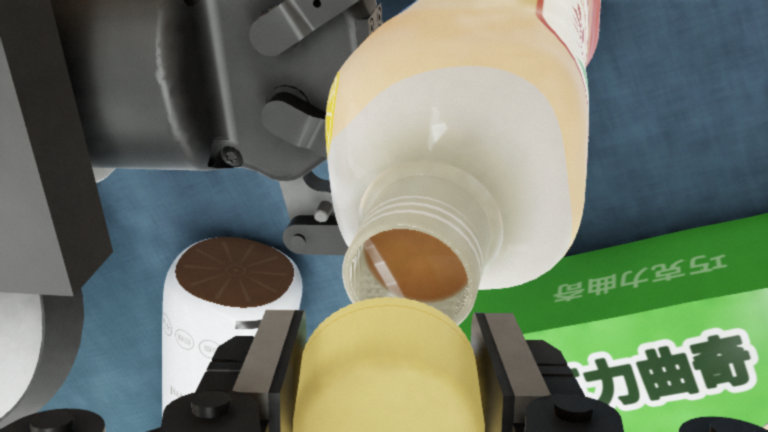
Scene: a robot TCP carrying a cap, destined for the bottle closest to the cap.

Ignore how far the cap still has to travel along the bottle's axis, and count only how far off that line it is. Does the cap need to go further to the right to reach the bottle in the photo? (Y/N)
N
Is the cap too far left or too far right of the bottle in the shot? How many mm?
Right, 2.1 mm
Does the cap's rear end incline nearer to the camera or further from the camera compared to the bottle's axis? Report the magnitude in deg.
8° nearer
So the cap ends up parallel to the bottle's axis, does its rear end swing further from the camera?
yes
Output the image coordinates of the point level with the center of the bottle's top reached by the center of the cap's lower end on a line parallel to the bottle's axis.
(408, 314)
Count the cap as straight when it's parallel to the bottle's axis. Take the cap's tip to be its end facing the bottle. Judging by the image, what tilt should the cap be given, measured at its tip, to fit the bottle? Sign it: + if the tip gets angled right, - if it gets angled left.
11°
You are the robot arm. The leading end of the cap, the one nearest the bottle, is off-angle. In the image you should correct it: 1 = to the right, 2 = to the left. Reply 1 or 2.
1
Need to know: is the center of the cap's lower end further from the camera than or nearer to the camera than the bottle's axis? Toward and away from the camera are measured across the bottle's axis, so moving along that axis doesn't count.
further
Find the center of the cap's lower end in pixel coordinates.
(388, 372)
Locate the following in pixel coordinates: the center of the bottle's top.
(408, 282)
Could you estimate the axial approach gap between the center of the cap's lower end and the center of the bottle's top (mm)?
17.4
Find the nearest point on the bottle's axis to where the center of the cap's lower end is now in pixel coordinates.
(387, 338)
